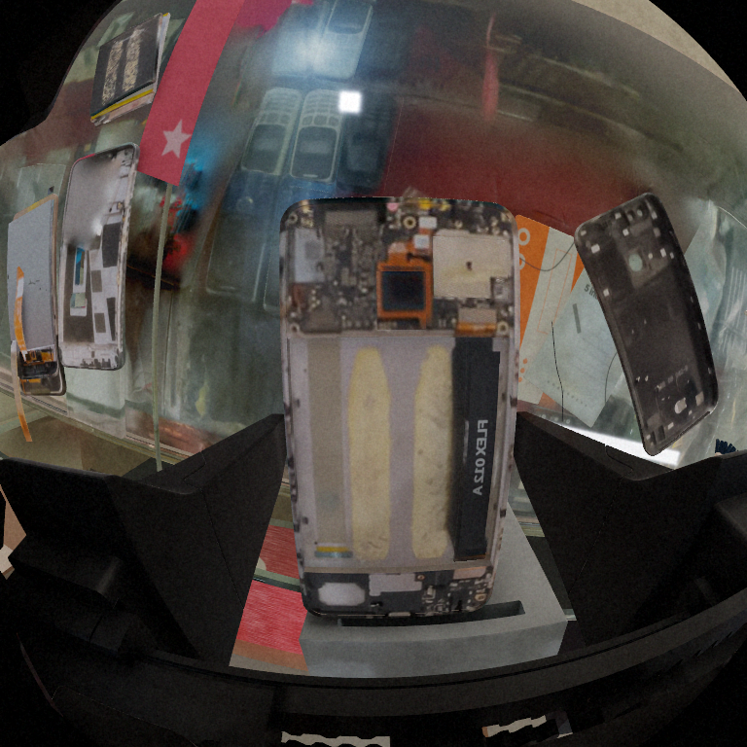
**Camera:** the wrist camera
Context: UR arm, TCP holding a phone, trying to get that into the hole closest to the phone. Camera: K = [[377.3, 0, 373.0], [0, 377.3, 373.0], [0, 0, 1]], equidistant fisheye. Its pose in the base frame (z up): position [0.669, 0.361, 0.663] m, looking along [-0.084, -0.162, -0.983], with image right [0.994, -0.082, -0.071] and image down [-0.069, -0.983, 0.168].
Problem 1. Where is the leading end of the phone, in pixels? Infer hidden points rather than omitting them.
(397, 612)
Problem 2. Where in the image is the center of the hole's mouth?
(431, 617)
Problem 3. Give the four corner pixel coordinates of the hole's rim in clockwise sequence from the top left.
(339, 611), (520, 600), (525, 613), (336, 626)
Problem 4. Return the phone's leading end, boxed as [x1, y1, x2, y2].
[313, 601, 479, 617]
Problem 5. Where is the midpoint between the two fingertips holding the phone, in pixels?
(397, 431)
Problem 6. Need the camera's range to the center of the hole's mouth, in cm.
15.1 cm
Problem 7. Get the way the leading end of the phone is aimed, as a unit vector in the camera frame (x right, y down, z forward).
[0.01, 0.99, 0.13]
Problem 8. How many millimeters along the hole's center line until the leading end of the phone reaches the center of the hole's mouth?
3 mm
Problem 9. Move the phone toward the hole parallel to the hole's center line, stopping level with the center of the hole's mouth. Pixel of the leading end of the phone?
(397, 618)
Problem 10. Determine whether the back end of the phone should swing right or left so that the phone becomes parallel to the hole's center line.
Left
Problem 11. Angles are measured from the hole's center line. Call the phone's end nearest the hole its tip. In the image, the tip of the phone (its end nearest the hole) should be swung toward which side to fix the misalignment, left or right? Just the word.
right
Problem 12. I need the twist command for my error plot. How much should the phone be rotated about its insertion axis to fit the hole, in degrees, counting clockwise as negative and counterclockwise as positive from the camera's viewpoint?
-4°
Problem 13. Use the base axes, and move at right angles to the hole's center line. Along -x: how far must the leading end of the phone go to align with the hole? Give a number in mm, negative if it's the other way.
-13
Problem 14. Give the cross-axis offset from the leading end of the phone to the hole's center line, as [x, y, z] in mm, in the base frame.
[12.7, -0.1, 0.2]
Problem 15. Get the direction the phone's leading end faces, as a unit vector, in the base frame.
[-0.07, -1.00, 0.03]
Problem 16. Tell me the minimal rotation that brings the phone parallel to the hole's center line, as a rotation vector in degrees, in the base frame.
[2, 0, 4]
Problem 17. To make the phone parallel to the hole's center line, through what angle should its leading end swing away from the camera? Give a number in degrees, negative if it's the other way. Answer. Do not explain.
2
